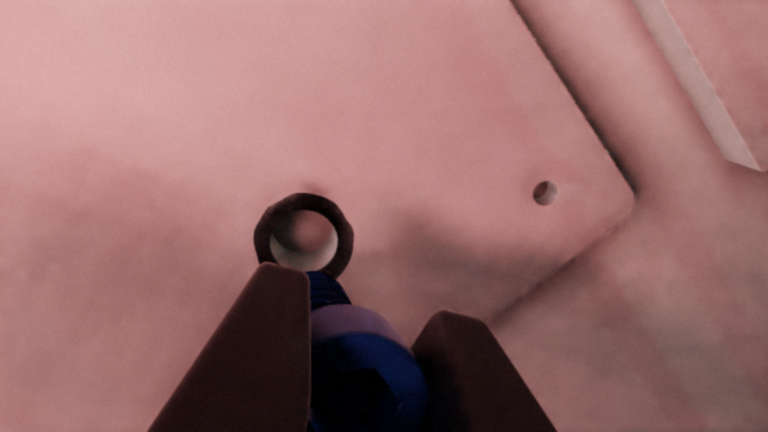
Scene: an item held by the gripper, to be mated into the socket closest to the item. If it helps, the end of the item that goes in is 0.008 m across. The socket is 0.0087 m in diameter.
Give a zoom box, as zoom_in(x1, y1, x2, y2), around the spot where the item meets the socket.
zoom_in(90, 62, 460, 432)
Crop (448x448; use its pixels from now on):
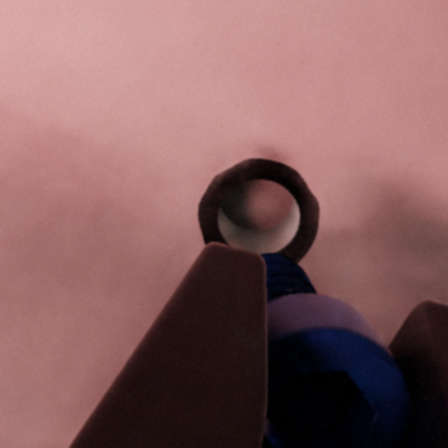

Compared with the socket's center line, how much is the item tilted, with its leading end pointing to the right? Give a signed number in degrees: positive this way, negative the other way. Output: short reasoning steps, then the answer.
Leading end at (266, 293)
20 mm back along its center line: (300, 375)
If it were straight, that would be at (277, 393)
The difference has a component of 24.4 px to the right
At about 13.9 px/mm, that's 24.4 / 13.9 = 1.8 mm
Its rear end leans asin(1.8 / 20) = 5° that way, so its leading end points to the left
=> -5

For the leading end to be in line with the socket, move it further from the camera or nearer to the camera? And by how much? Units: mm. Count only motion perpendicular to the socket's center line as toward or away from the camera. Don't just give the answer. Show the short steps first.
Leading end at (266, 293), socket at (259, 219)
Gap along the axis ≈ 15.5 mm
Pushed straight in, it lands at (260, 241)
Its miss has a component of 22.3 px further from the camera
Scale that way ≈ 8.86 px/mm
Offset = 22.3 / 8.86 = 2.5 mm
=> 2.5 mm nearer

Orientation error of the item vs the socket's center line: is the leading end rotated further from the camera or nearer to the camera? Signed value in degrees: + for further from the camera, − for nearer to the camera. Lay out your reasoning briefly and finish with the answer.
Leading end at (266, 293)
20 mm back along its center line: (300, 375)
If it were straight, that would be at (277, 393)
The difference has a component of 14.1 px nearer to the camera
At about 12.6 px/mm, that's 14.1 / 12.6 = 1.1 mm
Its rear end leans asin(1.1 / 20) = 3° that way, so its leading end points further from the camera
=> 3

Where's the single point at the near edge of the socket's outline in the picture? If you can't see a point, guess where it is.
(254, 179)

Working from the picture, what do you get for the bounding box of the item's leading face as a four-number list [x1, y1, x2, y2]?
[223, 251, 309, 334]

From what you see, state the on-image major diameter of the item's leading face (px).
89

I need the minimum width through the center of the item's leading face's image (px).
82

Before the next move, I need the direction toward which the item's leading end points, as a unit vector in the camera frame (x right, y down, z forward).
[-0.21, -0.19, 0.96]
